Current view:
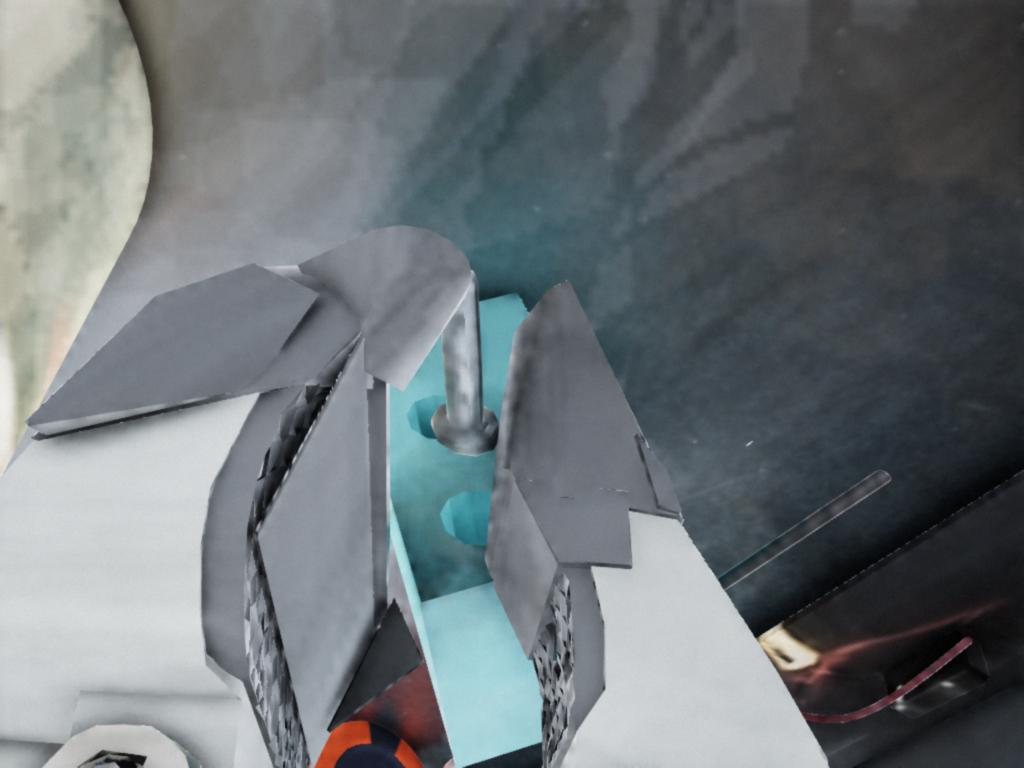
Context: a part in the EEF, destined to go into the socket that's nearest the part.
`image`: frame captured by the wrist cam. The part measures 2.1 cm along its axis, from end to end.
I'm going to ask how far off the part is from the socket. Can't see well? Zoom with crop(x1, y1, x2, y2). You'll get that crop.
crop(280, 250, 670, 640)
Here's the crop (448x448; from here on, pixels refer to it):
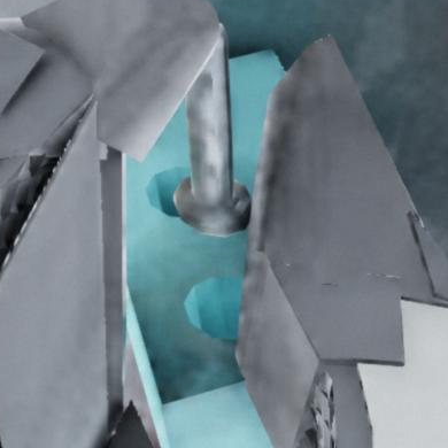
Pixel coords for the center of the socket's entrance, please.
(228, 307)
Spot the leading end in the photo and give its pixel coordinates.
(214, 210)
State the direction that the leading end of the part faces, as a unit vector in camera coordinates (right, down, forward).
[0.01, 0.75, 0.66]
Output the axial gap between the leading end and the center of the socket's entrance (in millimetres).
13.6 mm
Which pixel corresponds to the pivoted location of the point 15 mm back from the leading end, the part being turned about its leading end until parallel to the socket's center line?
(195, 84)
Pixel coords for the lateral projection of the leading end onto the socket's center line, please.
(213, 210)
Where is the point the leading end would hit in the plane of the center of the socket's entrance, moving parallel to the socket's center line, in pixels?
(228, 307)
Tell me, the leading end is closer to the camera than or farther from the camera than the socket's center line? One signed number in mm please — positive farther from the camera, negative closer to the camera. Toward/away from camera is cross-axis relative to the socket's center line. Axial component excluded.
-0.1
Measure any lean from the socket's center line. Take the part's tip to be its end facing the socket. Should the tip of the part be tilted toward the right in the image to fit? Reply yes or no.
yes
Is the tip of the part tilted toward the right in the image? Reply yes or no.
no
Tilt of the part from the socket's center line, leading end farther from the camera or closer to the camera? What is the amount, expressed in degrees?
Farther, 1.5°
